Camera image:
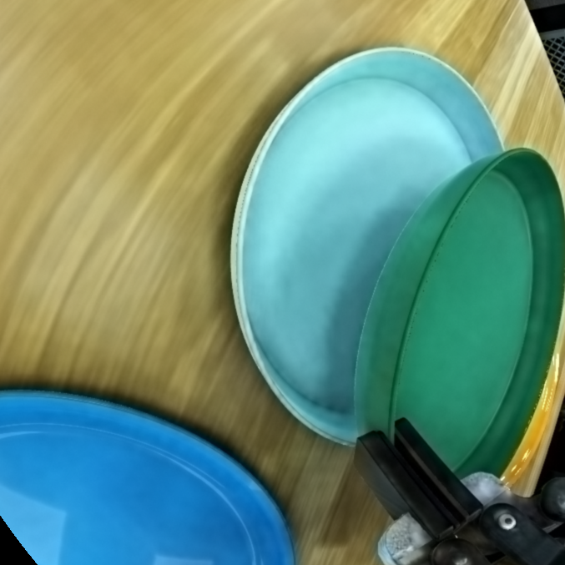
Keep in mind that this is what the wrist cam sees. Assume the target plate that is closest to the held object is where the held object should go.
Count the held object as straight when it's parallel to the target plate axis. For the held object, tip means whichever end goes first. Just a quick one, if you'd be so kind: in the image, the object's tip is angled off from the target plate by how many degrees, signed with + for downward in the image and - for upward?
-3.2°

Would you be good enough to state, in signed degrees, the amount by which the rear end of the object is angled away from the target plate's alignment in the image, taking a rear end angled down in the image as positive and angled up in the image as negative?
+3.2°

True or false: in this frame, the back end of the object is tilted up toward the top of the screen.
False

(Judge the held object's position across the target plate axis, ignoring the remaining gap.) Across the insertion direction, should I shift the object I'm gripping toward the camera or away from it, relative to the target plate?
I should shift it toward the camera.

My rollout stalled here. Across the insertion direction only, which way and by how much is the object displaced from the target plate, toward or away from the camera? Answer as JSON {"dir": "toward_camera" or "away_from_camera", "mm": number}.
{"dir": "away_from_camera", "mm": 30.1}

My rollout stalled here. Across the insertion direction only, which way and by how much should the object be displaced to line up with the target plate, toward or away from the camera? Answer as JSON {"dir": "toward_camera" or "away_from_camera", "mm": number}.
{"dir": "toward_camera", "mm": 30.1}

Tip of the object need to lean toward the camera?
No

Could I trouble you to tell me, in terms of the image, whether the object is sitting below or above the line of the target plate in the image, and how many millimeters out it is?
Below, 35.3 mm

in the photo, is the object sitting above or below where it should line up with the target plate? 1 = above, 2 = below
2
